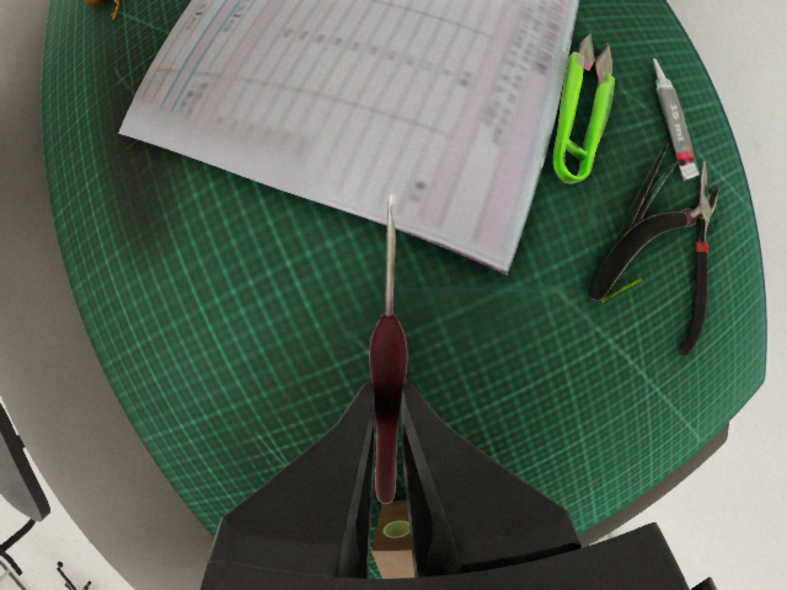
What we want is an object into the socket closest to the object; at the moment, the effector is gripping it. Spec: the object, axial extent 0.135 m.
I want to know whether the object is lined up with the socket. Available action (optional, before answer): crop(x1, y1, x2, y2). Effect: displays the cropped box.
crop(330, 420, 460, 550)
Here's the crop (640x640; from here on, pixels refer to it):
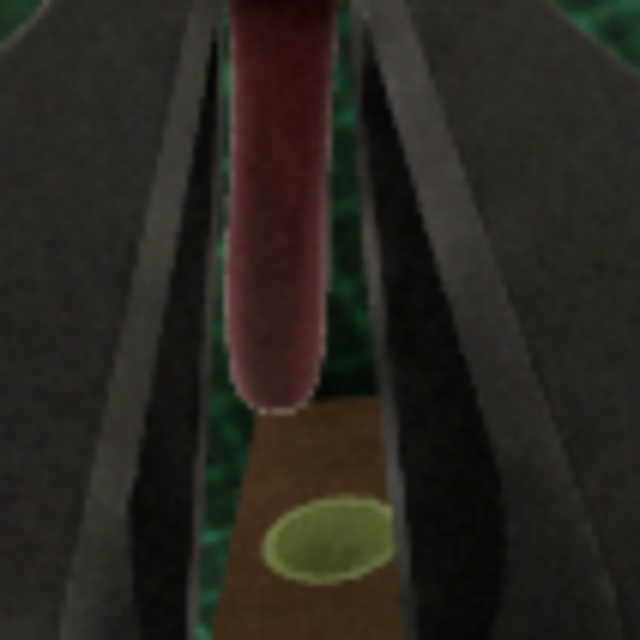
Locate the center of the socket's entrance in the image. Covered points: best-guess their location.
(333, 539)
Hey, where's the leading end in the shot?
(275, 397)
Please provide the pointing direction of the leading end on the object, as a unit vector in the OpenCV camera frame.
[-0.03, 0.91, 0.41]
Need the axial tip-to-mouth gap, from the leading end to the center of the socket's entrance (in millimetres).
18 mm
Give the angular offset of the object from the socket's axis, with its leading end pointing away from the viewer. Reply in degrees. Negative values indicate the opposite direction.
18
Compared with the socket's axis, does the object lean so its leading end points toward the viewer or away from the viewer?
Away
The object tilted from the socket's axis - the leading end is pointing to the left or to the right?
Left
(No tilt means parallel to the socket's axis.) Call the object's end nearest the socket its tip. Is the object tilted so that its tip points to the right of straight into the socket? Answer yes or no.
no
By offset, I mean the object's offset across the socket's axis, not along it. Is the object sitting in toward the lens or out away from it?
out
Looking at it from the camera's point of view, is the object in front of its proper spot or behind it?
behind
